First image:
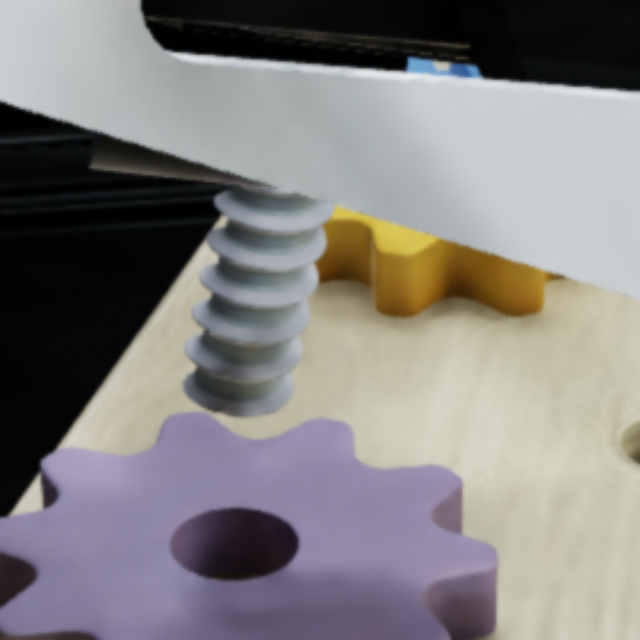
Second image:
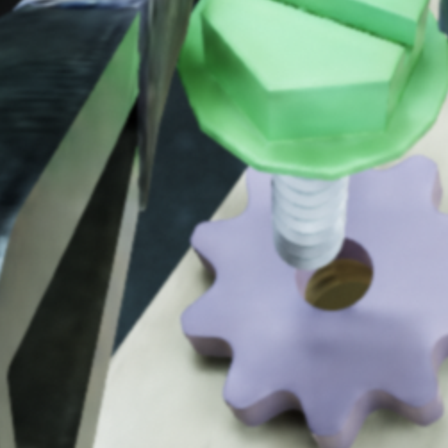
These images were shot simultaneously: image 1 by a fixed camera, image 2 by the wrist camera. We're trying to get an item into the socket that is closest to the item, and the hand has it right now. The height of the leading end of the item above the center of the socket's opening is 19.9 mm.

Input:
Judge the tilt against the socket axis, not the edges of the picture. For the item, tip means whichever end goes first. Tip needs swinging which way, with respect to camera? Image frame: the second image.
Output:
Toward the camera.

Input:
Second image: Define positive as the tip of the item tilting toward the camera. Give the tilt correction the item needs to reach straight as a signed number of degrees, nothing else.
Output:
5.0

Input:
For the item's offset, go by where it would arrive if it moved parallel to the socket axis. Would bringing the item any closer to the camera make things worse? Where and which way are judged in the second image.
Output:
Yes

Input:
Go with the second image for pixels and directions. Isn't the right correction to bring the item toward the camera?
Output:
No

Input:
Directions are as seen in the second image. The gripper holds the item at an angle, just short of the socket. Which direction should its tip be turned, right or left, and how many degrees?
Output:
Right, 11.1 degrees

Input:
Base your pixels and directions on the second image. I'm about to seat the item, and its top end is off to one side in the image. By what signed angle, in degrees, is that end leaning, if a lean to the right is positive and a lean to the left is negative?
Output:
11.1°
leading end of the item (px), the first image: (235, 396)
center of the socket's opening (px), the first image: (234, 542)
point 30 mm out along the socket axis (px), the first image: (227, 287)
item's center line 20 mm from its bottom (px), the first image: (274, 215)
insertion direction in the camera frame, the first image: [0.03, 0.90, 0.44]
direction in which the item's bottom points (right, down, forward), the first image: [-0.17, 0.90, 0.40]
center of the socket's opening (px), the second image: (333, 272)
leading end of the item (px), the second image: (308, 239)
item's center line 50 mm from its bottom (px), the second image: (314, 52)
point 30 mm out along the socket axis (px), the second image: (298, 183)
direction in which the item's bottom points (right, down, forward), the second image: [0.01, 0.64, 0.77]
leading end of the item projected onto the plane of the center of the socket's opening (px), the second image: (331, 295)
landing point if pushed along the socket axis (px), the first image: (239, 564)
